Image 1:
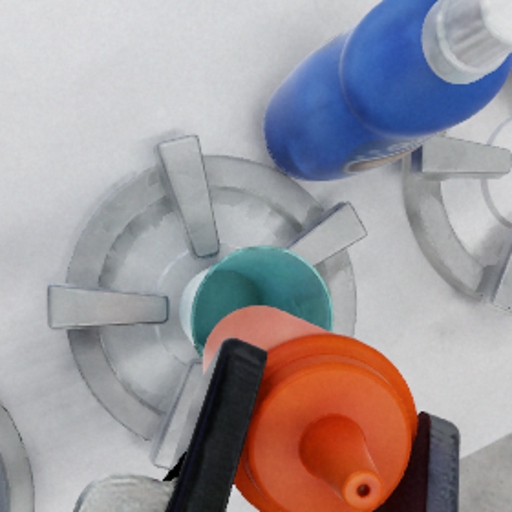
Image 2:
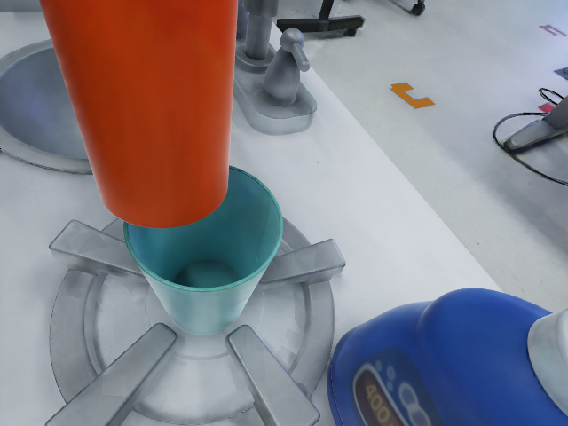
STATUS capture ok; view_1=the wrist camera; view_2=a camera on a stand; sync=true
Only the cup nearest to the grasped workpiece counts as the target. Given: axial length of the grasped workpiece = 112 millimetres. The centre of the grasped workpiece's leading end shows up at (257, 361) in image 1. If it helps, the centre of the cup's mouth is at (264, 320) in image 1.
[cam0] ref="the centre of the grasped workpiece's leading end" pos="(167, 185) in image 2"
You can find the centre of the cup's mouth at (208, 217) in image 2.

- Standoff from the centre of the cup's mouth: 9 mm
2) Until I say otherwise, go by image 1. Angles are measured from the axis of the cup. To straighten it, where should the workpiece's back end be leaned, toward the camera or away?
It should be leaned away from the camera.
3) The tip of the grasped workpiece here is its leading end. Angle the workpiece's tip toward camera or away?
toward
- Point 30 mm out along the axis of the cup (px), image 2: (210, 147)
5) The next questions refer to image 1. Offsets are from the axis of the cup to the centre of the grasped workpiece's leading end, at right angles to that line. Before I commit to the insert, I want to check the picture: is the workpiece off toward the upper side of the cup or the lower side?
It's off toward the lower side in the picture.
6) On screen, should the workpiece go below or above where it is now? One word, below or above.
above
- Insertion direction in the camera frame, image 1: [-0.23, -0.14, 0.96]
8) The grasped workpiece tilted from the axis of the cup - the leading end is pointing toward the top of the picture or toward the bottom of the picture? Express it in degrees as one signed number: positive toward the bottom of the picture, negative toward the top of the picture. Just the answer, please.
-4
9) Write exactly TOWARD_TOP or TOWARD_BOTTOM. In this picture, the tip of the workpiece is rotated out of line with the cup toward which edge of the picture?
TOWARD_TOP
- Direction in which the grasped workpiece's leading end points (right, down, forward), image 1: [-0.10, -0.16, 0.98]
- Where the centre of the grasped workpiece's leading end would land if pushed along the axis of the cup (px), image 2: (169, 204)
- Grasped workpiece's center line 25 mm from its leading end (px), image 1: (269, 374)
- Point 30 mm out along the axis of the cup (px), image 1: (293, 327)
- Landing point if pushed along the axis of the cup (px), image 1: (250, 357)
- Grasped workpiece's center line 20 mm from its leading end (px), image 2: (160, 125)
